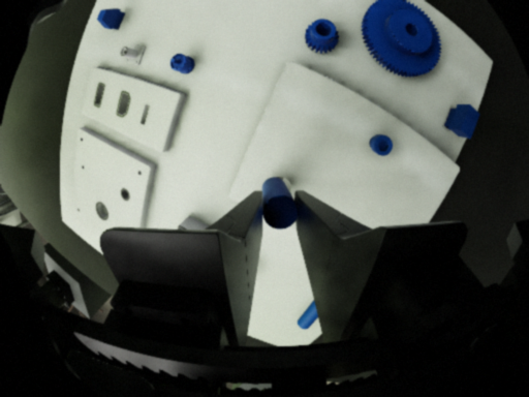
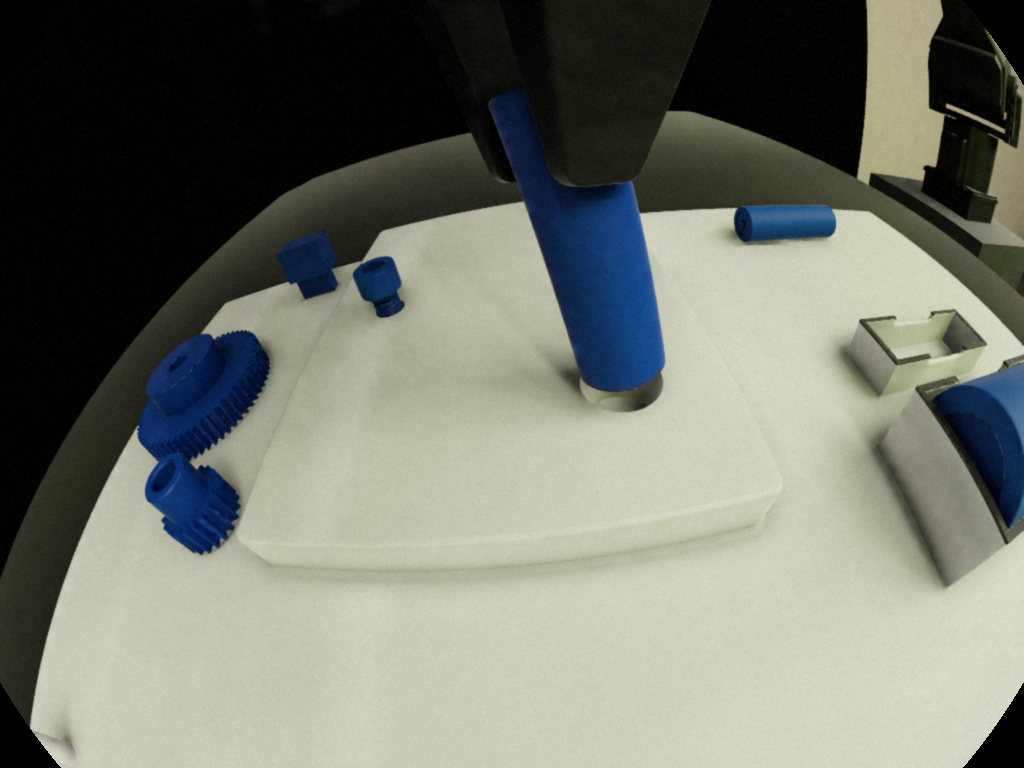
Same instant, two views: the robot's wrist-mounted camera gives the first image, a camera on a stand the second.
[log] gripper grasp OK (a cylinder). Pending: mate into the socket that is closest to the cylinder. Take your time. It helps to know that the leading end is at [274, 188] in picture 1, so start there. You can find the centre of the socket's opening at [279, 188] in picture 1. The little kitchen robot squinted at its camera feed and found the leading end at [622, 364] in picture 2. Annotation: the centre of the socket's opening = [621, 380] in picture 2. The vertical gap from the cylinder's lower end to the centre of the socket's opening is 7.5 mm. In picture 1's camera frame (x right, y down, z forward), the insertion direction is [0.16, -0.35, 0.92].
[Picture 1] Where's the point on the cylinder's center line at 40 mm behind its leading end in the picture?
[279, 207]
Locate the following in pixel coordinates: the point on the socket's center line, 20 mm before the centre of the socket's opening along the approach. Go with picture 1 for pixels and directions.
[276, 198]
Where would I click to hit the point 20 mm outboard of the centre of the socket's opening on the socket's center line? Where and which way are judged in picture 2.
[622, 296]
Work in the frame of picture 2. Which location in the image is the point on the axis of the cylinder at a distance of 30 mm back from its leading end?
[582, 206]
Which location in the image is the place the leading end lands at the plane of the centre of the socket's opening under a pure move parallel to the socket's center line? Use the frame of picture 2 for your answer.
[621, 393]
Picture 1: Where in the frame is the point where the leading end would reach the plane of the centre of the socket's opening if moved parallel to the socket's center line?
[275, 185]
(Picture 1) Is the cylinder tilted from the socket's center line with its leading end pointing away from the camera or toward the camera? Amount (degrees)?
Away, 8°
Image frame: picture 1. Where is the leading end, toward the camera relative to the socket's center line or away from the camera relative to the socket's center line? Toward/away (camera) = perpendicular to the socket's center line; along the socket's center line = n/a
Toward
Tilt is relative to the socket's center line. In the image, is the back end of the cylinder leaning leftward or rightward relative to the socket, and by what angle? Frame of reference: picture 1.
Rightward, 8°
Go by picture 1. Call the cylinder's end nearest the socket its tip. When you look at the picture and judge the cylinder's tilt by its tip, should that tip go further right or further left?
The tip should go further right.
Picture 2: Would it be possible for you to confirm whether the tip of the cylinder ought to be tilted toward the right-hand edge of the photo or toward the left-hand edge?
It ought to be tilted toward the left-hand edge.
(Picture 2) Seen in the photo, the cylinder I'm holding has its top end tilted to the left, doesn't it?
Yes
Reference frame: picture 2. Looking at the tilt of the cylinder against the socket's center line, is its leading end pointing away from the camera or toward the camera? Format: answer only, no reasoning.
Toward
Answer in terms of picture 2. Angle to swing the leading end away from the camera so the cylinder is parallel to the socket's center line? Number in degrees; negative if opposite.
+5
